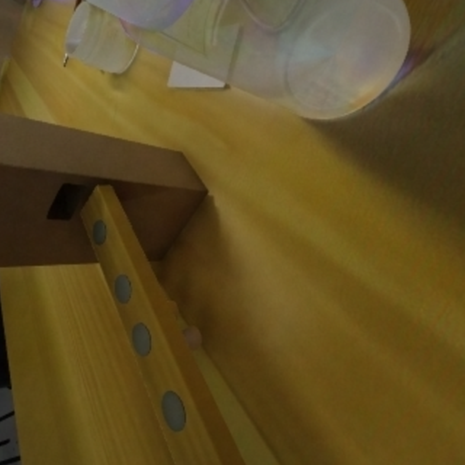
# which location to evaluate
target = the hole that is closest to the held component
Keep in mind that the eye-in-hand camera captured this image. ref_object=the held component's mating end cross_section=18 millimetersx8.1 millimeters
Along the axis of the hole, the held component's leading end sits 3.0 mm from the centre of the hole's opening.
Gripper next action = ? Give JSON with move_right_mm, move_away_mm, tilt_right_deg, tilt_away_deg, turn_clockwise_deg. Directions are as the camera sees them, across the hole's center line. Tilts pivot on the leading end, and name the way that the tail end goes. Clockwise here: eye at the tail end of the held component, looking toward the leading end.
{"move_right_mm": -12.0, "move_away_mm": -0.4, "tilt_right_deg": -4, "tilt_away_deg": -8, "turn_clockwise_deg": -1}
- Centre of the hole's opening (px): (66, 202)
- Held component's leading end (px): (95, 199)
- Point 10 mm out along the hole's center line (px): (70, 219)
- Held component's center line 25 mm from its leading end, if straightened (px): (110, 244)
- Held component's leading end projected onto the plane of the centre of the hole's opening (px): (94, 194)
